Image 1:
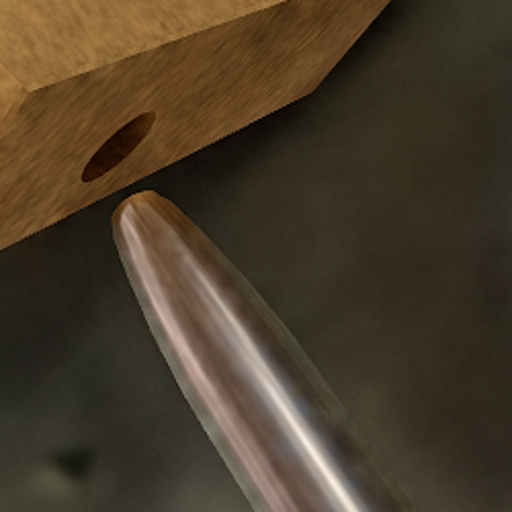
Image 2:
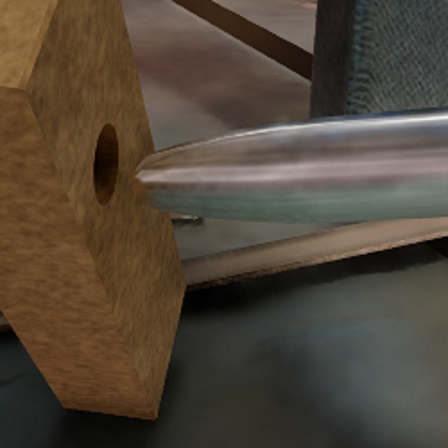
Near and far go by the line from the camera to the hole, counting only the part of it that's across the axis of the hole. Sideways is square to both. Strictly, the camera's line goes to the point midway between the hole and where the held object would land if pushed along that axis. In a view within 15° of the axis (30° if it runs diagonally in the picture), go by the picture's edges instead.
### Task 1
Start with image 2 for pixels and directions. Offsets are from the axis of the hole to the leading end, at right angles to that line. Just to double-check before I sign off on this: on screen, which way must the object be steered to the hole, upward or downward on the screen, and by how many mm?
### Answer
Upward, 2.2 mm
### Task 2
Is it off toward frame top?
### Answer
No
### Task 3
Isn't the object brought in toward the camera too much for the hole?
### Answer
Yes
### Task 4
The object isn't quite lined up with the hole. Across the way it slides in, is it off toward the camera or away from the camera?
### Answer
toward
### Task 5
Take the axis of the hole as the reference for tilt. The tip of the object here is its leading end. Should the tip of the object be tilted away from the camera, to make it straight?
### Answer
No
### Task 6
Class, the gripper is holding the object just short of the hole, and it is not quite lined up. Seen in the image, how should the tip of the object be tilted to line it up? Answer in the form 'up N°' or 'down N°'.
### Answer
up 8°
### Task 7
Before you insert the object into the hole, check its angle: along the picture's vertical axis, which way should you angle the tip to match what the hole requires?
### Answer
Up
